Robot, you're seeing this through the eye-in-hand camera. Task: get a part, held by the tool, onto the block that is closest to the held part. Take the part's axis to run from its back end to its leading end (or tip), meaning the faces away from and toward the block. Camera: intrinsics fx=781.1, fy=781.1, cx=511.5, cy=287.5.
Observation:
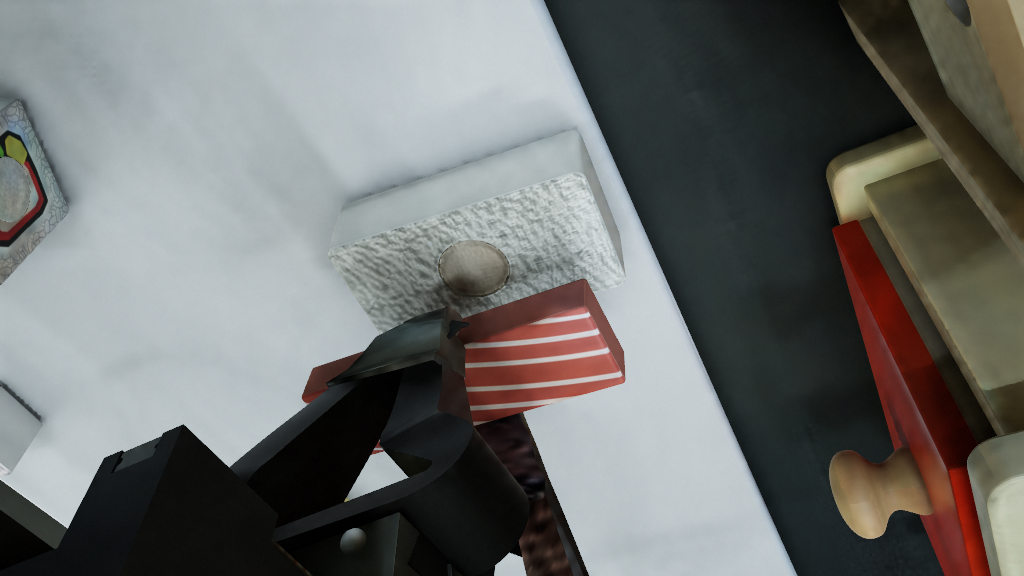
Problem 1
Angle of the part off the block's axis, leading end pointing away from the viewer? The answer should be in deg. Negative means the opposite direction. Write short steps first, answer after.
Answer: If it were straight, the part would be seen about 45° from end-on
It's seen about 44° from end-on
Its back end leans 45 - 44 = 1° toward the viewer, so its leading end points away from the viewer
Answer: 1

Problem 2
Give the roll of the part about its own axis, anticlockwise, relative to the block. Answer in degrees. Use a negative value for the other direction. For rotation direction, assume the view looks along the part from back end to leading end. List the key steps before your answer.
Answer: Across its leading end, its midline runs from [337, 399] to [606, 315]
Matched to the block, that would run from [332, 393] to [610, 322]
So it's rolled about 4° anticlockwise
Answer: 4

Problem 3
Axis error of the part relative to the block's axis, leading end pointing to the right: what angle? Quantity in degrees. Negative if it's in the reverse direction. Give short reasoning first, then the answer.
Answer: Leading end at [463, 359]
10 mm back along its center line: [458, 389]
If it were straight, that would be at [459, 389]
The difference has a component of 1.0 px to the left
At about 4.21 px/mm, that's 1.0 / 4.21 = 0.2 mm
Its back end leans asin(0.2 / 10) = 1° that way, so its leading end points to the right
Answer: 1

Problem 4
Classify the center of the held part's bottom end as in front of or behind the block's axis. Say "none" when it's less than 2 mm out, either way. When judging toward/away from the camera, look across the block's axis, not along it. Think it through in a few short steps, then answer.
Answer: Leading end at [463, 359], block at [476, 268]
Gap along the axis ≈ 24.1 mm
Pushed straight on, it lands at [471, 297]
Its miss has a component of 29.1 px away from the viewer
Scale that way ≈ 2.9 px/mm
Offset = 29.1 / 2.9 = 10.0 mm
Answer: behind

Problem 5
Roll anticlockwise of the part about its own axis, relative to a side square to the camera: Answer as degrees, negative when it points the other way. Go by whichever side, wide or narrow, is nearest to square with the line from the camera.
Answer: 35
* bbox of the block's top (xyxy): [323, 168, 627, 350]
